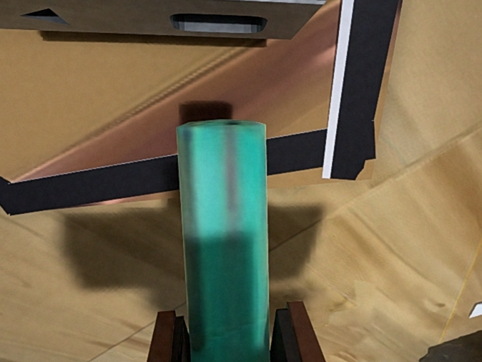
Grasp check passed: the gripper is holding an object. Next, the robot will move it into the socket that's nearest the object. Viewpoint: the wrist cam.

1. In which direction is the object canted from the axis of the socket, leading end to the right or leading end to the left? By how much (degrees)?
2° left
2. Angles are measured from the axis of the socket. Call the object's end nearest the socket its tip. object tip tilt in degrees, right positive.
-2
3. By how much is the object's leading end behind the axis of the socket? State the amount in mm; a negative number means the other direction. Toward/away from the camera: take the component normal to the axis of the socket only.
-0.3
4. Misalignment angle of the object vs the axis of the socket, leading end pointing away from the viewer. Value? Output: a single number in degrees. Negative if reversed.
-1
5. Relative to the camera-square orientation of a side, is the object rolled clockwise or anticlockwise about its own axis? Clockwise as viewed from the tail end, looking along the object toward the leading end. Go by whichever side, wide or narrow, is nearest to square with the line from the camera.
clockwise
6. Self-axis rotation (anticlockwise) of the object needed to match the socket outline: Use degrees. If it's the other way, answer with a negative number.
7
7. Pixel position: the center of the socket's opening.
[219, 24]
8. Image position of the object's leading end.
[220, 119]
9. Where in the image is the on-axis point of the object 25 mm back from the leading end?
[224, 213]
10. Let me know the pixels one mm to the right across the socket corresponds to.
4.0
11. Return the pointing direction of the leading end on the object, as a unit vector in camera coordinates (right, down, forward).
[-0.03, -0.99, -0.15]
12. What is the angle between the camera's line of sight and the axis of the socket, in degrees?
71
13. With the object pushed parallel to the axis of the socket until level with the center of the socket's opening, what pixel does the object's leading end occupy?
[219, 23]
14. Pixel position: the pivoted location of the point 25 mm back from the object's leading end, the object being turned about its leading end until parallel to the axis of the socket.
[220, 214]
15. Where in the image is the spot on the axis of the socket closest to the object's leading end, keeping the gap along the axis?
[219, 119]
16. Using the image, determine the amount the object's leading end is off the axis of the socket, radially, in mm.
0.4
